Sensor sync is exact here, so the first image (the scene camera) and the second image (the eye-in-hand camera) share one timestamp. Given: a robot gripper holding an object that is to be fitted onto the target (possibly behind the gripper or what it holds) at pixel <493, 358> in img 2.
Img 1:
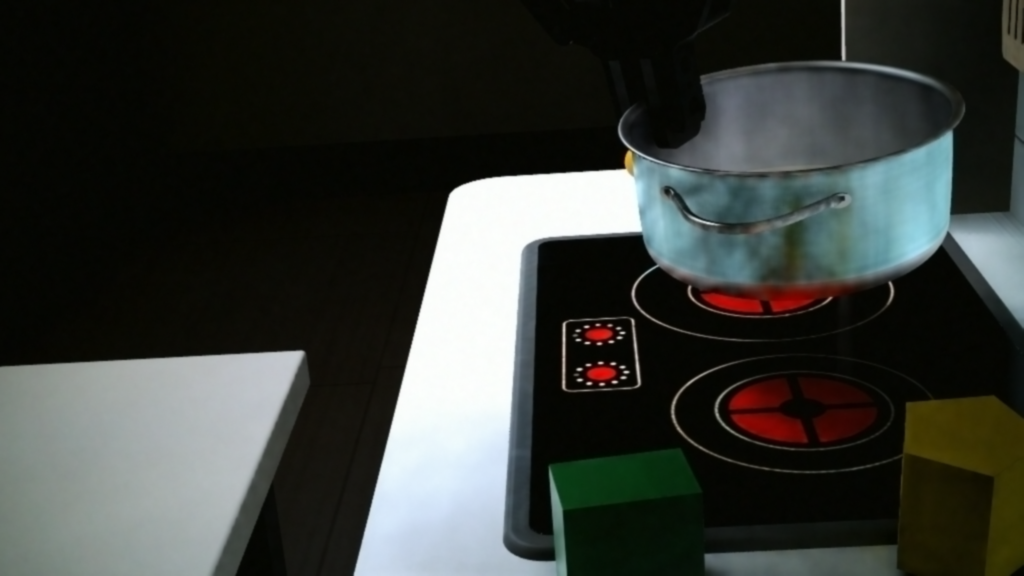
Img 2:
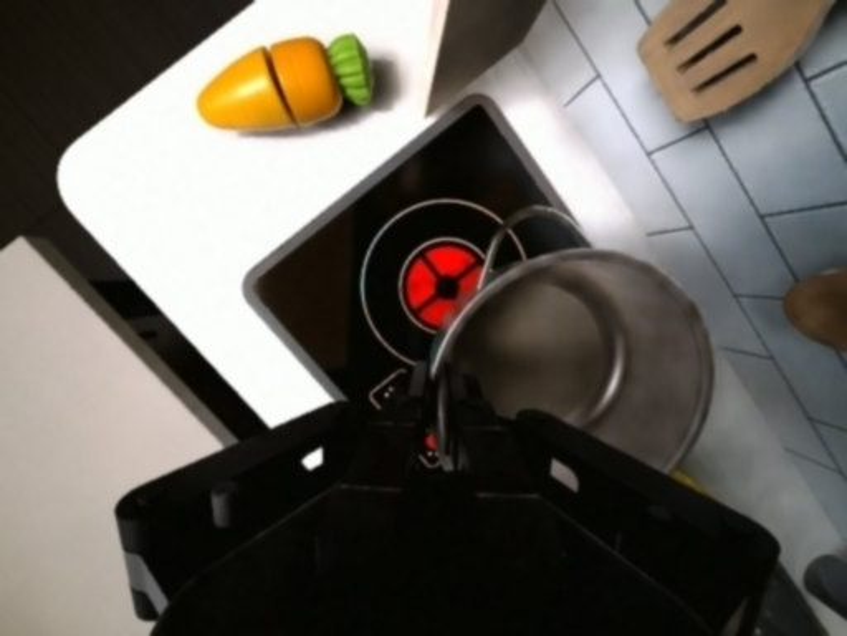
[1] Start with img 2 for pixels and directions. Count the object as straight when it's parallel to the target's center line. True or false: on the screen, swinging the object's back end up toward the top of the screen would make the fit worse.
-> False

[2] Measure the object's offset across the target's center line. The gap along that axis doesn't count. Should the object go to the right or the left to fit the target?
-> It should go to the left.

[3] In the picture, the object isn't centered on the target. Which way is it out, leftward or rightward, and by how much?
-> Rightward, 7.5 mm

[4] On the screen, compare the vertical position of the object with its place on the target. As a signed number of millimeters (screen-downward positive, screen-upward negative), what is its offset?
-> -7.1 mm

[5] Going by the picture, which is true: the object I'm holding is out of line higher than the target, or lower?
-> higher
